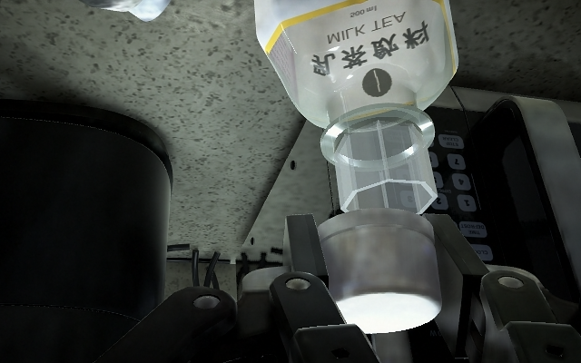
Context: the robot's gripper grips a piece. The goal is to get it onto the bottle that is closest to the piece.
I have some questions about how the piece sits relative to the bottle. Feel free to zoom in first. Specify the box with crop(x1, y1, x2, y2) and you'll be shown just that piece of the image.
crop(250, 90, 520, 360)
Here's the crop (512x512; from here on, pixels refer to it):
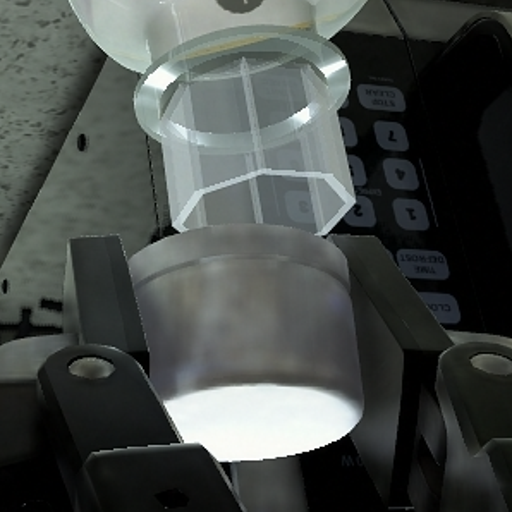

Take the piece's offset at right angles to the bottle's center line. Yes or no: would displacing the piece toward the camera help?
No

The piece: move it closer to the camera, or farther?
Farther

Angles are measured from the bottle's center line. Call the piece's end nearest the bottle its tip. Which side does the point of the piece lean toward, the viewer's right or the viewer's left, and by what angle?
The viewer's right, 3°

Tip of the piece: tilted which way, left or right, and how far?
3° to the right

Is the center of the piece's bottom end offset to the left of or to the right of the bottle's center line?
Left

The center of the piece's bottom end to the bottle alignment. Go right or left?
Right

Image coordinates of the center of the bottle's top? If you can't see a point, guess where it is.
(263, 214)

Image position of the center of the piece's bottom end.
(231, 274)

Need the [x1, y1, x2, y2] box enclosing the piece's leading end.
[116, 222, 347, 318]

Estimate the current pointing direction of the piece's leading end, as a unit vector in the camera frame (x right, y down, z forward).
[-0.02, -0.87, 0.50]

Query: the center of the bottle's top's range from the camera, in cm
17.5 cm

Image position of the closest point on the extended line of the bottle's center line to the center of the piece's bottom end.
(274, 278)

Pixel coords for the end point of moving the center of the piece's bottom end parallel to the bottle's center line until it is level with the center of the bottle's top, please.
(221, 208)
